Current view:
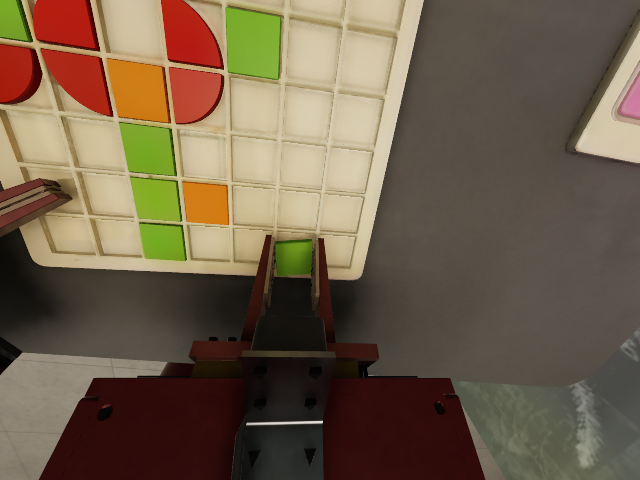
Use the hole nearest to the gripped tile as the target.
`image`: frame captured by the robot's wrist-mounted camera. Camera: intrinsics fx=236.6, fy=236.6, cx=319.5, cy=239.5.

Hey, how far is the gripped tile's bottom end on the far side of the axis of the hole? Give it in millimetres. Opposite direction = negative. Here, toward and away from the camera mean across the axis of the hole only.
4.9

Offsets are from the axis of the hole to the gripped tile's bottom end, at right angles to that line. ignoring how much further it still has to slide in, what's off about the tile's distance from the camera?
it's too far

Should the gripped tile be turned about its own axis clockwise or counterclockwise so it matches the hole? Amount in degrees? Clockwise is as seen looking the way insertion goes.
Clockwise, 9°

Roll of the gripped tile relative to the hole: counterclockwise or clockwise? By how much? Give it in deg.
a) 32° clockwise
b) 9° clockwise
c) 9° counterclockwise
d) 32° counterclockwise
c

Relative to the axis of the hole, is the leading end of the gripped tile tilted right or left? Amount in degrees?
0°

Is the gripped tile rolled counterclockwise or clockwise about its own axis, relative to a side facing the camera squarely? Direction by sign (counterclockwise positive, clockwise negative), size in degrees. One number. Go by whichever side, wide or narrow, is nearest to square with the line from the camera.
7

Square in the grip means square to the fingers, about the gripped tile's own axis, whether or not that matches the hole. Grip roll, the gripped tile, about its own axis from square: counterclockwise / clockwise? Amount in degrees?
Counterclockwise, 8°

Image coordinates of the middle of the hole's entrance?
[294, 249]

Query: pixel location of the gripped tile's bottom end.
[294, 256]

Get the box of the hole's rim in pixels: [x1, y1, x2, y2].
[274, 230, 316, 267]

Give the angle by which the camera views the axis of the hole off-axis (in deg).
27°

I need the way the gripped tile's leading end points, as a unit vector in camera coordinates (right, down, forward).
[-0.07, -0.43, 0.90]

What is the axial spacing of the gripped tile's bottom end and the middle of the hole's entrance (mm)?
0.7 mm

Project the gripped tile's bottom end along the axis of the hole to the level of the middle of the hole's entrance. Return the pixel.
[294, 256]
